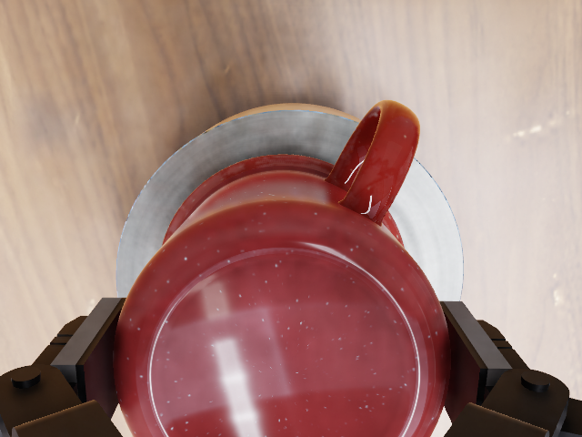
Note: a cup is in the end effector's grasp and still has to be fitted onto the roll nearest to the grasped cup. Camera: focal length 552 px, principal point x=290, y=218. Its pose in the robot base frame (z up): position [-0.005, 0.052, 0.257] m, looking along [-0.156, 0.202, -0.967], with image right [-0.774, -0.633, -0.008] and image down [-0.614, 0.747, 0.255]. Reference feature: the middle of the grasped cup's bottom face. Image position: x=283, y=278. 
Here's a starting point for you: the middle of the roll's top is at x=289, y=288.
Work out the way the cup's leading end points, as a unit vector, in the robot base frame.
[-0.03, 0.07, -1.00]

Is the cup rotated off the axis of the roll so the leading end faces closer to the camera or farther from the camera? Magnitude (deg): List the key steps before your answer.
Leading end at x=283, y=278
50 mm back along its center line: x=282, y=329
If it were straight, that would be at x=279, y=342
The difference has a component of 12.4 px closer to the camera
At about 3.25 px/mm, that's 12.4 / 3.25 = 3.8 mm
Its back end leans asin(3.8 / 50) = 4° that way, so its leading end points farther from the camera
Answer: farther, 4°

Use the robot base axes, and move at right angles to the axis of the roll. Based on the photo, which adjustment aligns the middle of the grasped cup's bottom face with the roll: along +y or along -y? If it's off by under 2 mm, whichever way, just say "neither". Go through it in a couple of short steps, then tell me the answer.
Move right ≈ 2.4 mm, along [-0.80, -0.60, 0.00]
Move farther from the camera ≈ 10.5 mm, along [-0.60, 0.80, 0.00]
y: 2.4 × -0.6 + 10.5 × 0.8 = 7.0 mm
Answer: +y

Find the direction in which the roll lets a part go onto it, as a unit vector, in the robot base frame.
[0.00, 0.00, -1.00]

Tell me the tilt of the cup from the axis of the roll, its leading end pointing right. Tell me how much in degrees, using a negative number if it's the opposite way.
-1

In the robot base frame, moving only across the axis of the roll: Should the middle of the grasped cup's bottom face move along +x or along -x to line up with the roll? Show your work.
Move right ≈ 2.4 mm, along [-0.80, -0.60, 0.00]
Move farther from the camera ≈ 10.5 mm, along [-0.60, 0.80, 0.00]
x: 2.4 × -0.8 + 10.5 × -0.6 = -8.2 mm
Answer: -x

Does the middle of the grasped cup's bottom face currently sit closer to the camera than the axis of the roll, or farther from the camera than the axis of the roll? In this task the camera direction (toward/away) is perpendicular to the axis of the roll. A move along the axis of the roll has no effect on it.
closer

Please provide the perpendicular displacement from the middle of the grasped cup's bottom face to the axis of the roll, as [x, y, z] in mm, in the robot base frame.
[-8.2, 7.0, 0.0]
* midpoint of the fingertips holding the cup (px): x=282, y=325
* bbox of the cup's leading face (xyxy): [160, 154, 406, 392]
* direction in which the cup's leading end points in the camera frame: [-0.01, -0.18, 0.98]
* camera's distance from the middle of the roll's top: 22.4 cm
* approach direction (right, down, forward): [0.01, -0.25, 0.97]
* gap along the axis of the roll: 16.1 mm
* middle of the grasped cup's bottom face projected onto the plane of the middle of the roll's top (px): x=284, y=263
